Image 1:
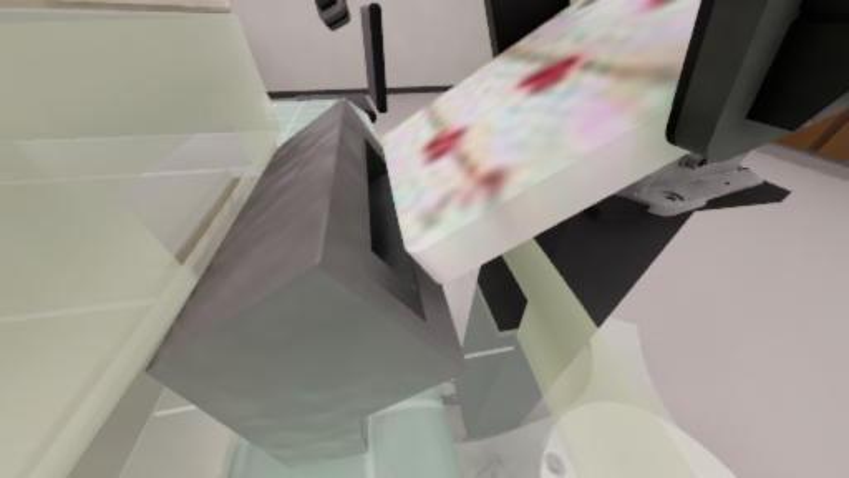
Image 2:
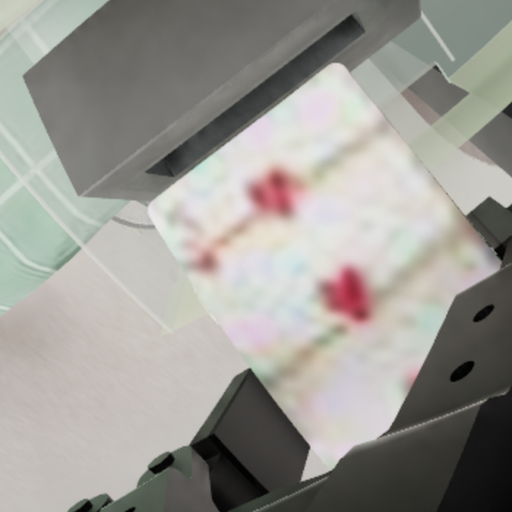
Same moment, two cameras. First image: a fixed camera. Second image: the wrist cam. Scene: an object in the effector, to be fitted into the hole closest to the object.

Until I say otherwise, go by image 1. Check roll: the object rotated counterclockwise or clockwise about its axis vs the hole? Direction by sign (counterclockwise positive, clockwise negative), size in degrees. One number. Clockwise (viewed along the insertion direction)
+1

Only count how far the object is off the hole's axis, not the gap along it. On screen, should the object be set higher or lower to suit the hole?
higher

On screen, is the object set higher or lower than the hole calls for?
lower

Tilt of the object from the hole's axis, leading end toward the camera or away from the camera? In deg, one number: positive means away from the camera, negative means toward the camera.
-1

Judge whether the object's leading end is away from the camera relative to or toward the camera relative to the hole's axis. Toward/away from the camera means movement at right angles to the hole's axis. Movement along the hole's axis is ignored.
toward
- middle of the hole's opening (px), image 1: (384, 196)
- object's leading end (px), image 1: (400, 196)
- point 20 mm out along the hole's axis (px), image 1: (442, 159)
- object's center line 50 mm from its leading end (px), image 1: (578, 83)
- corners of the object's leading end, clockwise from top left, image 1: (378, 139), (398, 167), (437, 288), (405, 256)
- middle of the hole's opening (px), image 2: (257, 101)
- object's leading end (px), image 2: (243, 138)
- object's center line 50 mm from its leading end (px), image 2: (371, 313)
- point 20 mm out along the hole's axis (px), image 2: (304, 168)
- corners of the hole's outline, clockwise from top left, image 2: (143, 172), (356, 10), (365, 31), (174, 177)
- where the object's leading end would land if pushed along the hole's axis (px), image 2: (230, 119)
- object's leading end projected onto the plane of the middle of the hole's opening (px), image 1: (383, 207)

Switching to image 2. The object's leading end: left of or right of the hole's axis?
left

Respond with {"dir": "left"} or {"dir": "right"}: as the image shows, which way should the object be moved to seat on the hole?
{"dir": "right"}
